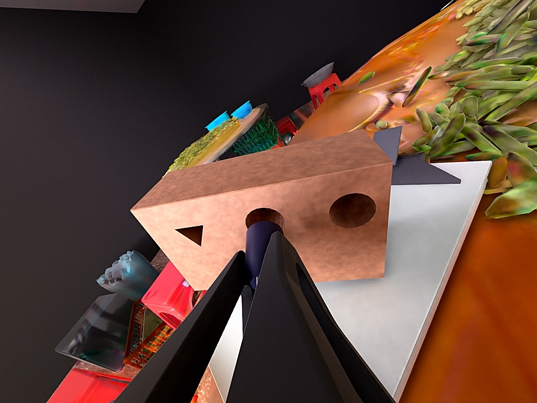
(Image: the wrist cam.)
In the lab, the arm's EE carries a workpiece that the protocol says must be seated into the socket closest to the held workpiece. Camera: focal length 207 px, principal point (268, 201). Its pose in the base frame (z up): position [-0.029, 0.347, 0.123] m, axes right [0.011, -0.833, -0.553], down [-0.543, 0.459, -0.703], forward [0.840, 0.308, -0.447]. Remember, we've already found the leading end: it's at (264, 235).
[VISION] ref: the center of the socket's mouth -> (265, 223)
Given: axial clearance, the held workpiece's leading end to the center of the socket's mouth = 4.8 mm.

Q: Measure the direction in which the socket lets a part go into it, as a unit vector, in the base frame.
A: [1.00, -0.10, 0.00]
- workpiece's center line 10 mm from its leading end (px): (265, 251)
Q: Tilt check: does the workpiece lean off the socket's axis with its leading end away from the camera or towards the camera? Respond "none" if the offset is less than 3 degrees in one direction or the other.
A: none
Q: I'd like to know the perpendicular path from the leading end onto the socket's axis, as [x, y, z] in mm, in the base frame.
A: [-0.2, -1.6, 2.6]
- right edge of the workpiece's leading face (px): (283, 236)
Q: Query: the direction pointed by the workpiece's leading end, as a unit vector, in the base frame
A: [1.00, 0.03, 0.08]
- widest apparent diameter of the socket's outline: 40 px
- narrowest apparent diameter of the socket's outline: 30 px
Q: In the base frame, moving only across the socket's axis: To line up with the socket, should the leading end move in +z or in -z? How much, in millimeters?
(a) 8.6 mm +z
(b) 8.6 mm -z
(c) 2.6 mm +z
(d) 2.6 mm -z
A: c
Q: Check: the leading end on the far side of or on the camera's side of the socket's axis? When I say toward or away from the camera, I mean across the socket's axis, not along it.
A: far side
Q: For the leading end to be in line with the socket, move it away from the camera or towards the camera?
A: towards
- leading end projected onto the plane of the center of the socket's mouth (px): (265, 228)
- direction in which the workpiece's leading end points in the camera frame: [-0.06, -0.59, 0.81]
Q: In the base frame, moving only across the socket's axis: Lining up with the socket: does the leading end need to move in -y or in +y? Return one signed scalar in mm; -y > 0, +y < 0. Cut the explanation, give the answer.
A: 1.6
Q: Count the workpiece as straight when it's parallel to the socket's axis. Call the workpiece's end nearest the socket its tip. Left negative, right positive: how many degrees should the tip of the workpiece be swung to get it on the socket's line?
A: 8°
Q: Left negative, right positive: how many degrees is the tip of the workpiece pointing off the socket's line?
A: -8°
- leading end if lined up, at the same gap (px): (264, 230)
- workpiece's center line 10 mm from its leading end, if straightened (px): (262, 251)
